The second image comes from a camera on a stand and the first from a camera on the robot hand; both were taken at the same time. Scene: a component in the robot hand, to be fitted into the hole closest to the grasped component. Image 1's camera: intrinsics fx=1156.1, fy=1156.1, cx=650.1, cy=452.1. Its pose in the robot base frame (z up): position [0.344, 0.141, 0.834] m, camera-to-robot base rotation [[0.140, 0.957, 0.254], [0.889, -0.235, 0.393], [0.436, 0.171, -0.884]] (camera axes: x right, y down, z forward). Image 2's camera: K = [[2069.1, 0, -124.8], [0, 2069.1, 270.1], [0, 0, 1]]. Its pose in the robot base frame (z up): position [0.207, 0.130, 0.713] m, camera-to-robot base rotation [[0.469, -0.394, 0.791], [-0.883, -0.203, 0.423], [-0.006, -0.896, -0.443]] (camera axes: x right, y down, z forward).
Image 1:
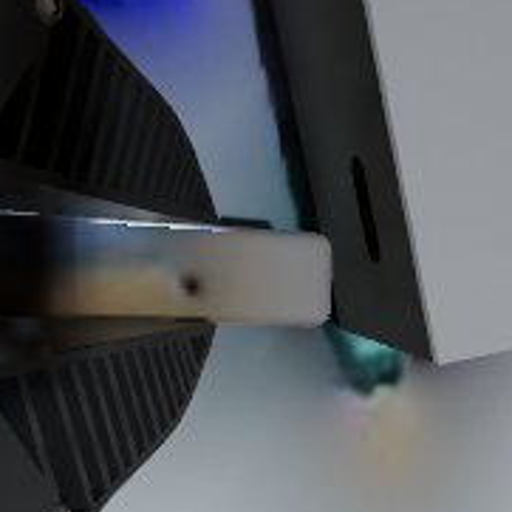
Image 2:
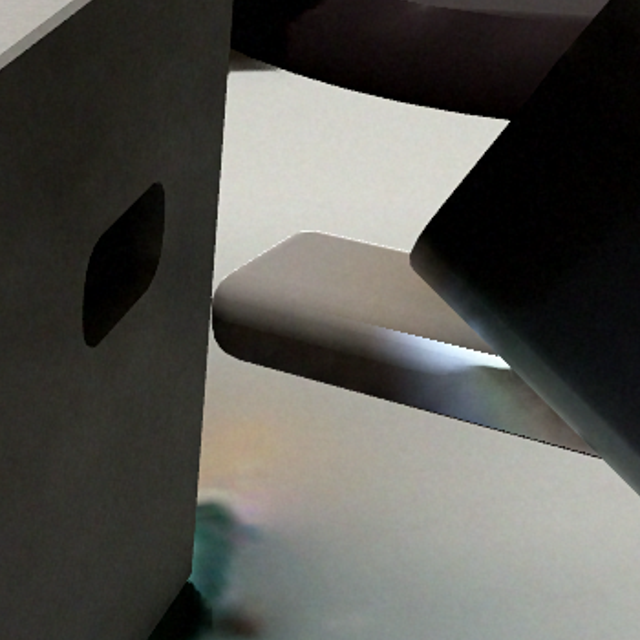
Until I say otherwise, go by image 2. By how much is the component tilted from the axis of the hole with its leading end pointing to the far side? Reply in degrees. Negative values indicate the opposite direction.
14
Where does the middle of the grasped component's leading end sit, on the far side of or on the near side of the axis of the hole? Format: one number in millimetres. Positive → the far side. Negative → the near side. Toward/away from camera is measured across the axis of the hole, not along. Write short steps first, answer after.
Image 2: leading end at (248, 286), hole at (125, 263)
Image 1: leading end at (329, 280), hole at (365, 210)
Let g be the gap along the axis, d the offset away from image 2's camera, and s the offset downward in image 2
s ≈ -0.3 mm
In image 2 it looks 10.4 mm out along the axis: 0.95 g + 0.31 d = 10.4
In image 1 it looks 10.3 mm across the axis (down is positive): 0.88 d - 0.48 s = 10.3
Solving: g = 7.2 mm, d = 11.5 mm
=> 11.5
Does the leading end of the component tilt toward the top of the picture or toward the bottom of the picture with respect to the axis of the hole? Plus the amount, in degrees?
Up, 2°
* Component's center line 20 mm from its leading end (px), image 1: (203, 274)
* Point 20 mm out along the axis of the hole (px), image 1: (239, 230)
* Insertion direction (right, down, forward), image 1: [0.89, -0.23, 0.39]
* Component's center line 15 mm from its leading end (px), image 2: (411, 326)
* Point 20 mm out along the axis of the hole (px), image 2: (370, 316)
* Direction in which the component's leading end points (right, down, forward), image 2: [-0.75, -0.21, 0.63]
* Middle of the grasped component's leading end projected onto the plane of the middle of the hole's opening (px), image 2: (168, 269)
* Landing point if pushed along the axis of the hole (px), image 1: (371, 272)
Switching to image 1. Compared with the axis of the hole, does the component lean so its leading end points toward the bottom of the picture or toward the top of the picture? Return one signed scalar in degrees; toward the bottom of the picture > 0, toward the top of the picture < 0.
13
